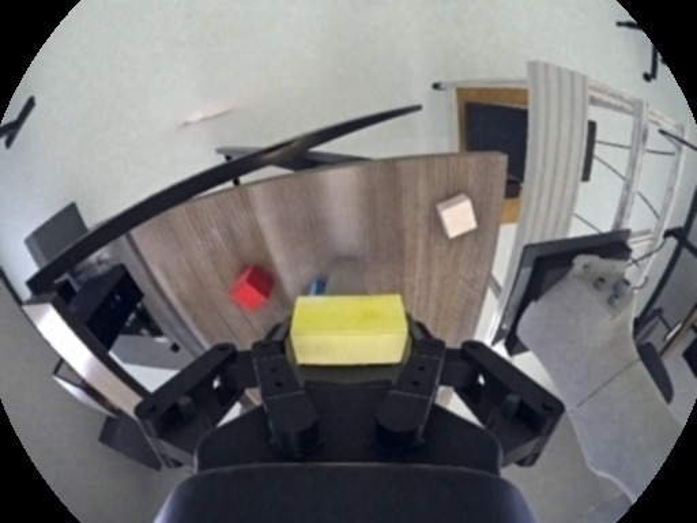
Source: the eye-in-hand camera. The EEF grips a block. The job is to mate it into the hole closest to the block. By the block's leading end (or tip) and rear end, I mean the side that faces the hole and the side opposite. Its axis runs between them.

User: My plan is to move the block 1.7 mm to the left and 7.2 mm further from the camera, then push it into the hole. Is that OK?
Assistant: Yes. It's already straight, so go ahead.
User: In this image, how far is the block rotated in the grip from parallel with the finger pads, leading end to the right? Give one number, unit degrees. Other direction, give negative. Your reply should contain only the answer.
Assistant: 0
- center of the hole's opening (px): (346, 345)
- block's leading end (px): (348, 345)
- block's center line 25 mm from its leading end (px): (347, 318)
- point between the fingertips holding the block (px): (348, 331)
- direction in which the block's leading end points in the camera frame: [0.02, 0.82, 0.57]
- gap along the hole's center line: 10.0 mm
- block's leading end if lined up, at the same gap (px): (346, 336)
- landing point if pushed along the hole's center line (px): (348, 354)
